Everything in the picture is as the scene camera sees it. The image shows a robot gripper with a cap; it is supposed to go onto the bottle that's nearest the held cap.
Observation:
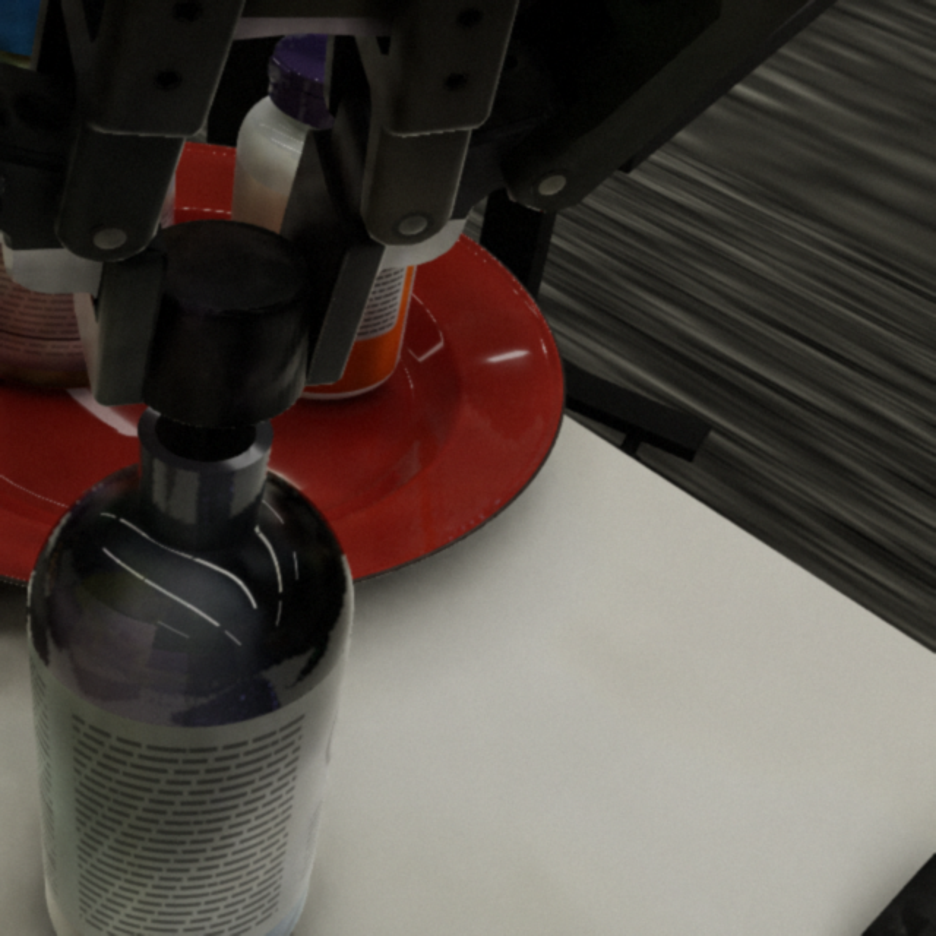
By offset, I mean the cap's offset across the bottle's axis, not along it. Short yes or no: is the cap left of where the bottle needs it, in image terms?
No
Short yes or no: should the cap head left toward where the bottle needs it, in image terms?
Yes
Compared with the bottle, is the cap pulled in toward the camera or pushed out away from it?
Pulled in
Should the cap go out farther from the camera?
Yes
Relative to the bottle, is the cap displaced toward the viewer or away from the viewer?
Toward the viewer
